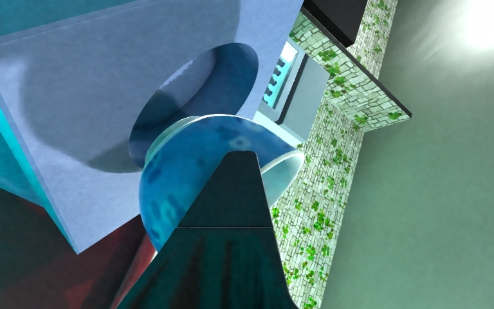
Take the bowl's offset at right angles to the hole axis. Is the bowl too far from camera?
Yes
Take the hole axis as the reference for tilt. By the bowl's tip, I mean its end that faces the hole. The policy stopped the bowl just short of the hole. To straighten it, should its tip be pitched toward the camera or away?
Its tip should be pitched toward the camera.
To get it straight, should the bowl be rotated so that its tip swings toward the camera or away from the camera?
Toward the camera
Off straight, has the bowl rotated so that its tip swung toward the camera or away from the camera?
Away from the camera
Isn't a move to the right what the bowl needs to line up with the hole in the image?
Yes
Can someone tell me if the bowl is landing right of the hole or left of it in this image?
It's landing left of it.
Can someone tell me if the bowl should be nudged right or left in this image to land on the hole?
It should be nudged right.
